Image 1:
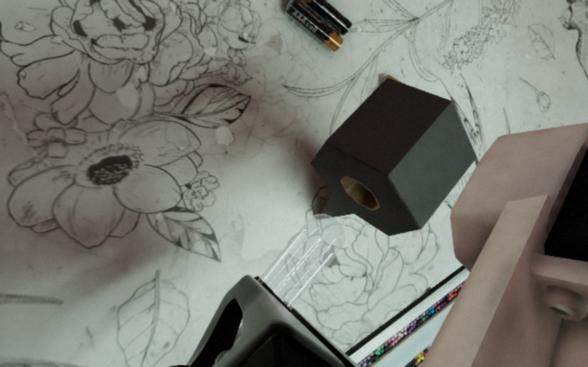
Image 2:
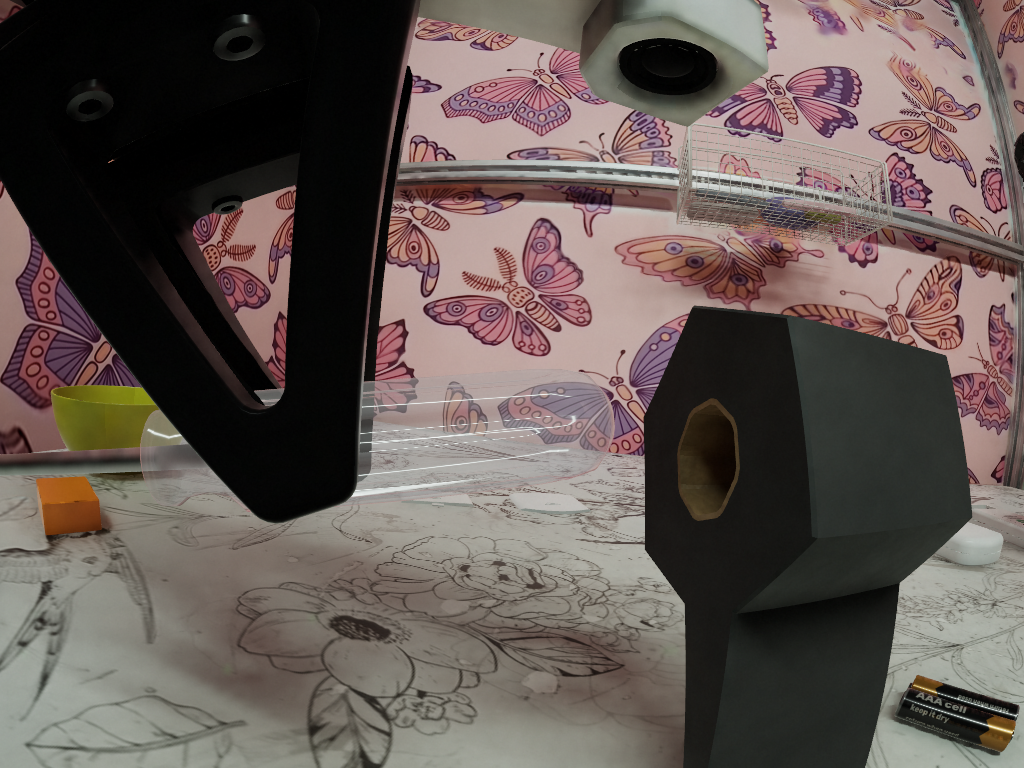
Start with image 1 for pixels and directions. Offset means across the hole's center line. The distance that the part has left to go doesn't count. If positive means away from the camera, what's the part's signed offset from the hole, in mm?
-6.3 mm
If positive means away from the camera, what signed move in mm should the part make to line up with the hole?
+6.3 mm
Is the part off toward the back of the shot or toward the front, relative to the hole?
Toward the front
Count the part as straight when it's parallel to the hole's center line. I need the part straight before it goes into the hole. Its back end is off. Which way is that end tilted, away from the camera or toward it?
Away from the camera.
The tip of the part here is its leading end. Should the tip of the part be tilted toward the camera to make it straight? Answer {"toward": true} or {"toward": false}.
{"toward": false}
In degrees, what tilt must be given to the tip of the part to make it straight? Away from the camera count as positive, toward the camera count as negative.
+12°
